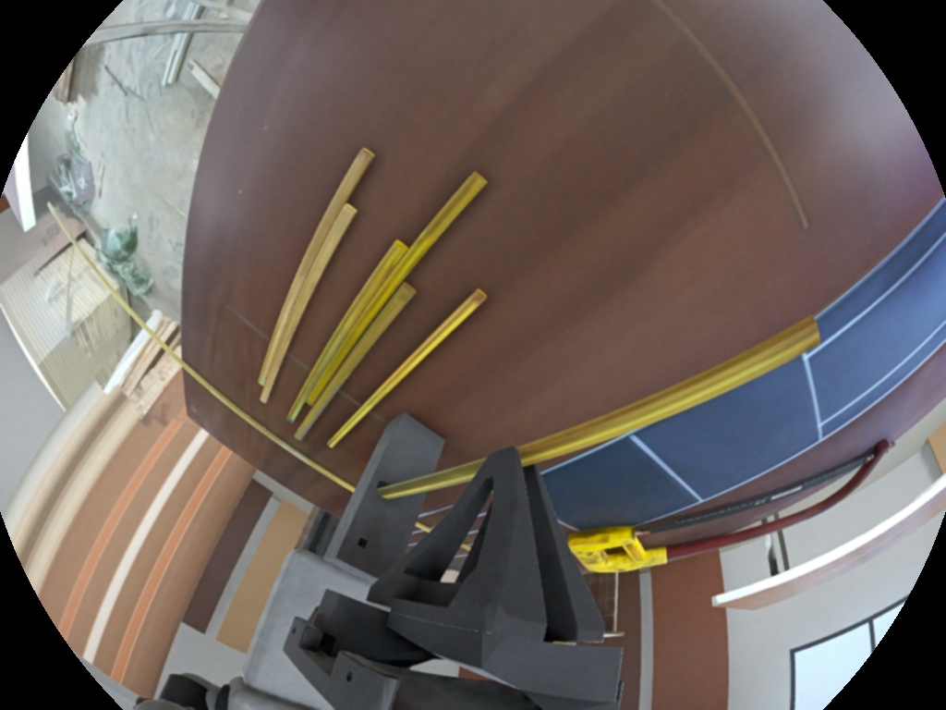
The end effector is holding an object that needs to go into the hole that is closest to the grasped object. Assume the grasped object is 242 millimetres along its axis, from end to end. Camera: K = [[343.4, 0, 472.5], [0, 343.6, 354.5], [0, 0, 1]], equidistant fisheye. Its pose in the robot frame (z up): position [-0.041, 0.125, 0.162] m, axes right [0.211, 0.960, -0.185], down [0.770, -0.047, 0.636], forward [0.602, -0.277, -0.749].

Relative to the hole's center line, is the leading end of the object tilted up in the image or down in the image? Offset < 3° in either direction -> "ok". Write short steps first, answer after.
Leading end at [383, 493]
50 mm back along its center line: [423, 484]
If it were straight, that would be at [420, 475]
The difference has a component of 8.9 px down in the image
At about 1.74 px/mm, that's 8.9 / 1.74 = 5.1 mm
Its back end leans asin(5.1 / 50) = 6° that way, so its leading end points up in the image
=> Up

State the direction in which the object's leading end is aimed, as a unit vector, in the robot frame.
[0.57, -0.82, -0.09]

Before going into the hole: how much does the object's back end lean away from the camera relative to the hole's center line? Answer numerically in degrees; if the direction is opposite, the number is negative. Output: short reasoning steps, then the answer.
If it were straight, the object would be seen about 29° from end-on
It's seen about 28° from end-on
Its back end leans 29 - 28 = 1° closer to the camera, so its leading end points farther from the camera
=> -1

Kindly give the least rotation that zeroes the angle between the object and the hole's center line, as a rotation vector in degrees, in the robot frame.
[-4, -3, 4]

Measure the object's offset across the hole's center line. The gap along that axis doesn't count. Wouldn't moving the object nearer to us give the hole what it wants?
No

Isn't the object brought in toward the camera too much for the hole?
Yes
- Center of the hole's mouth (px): [385, 488]
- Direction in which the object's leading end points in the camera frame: [-0.65, 0.42, 0.63]
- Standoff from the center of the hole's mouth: 1.6 mm
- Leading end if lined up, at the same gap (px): [386, 487]
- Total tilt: 6°
